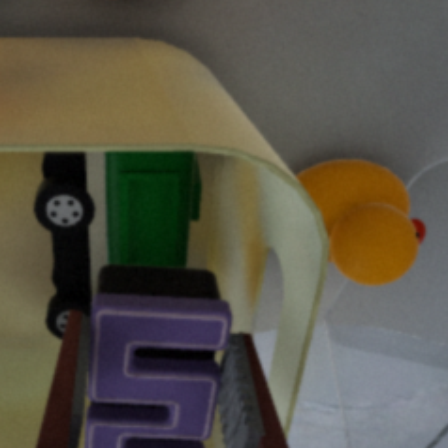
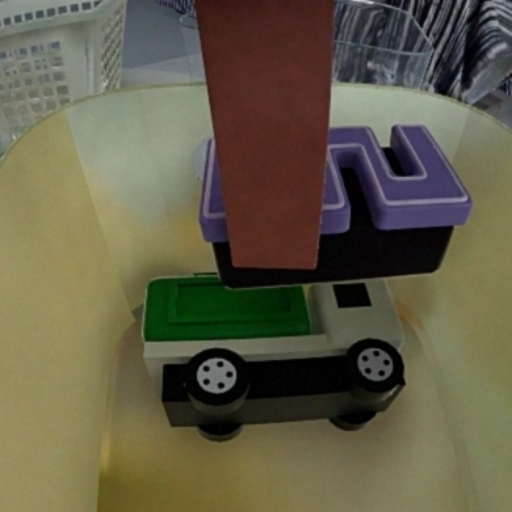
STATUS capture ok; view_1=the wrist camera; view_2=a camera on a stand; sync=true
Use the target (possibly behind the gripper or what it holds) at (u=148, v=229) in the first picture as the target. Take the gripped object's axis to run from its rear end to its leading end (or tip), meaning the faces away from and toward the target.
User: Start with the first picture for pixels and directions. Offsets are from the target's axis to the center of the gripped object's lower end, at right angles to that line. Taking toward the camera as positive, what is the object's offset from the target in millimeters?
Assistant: -29.1 mm
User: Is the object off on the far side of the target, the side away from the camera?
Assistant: Yes
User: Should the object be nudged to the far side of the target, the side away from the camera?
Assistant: No
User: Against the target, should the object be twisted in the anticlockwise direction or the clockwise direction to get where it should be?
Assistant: anticlockwise
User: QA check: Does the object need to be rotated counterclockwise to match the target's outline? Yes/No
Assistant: Yes
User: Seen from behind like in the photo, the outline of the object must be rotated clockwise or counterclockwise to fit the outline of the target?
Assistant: counterclockwise
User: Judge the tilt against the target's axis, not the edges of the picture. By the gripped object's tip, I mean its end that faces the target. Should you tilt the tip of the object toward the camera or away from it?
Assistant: toward
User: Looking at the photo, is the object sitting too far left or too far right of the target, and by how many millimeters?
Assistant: Too far left, 1.7 mm
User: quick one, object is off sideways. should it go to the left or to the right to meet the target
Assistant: to the right
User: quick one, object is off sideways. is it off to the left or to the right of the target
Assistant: to the left
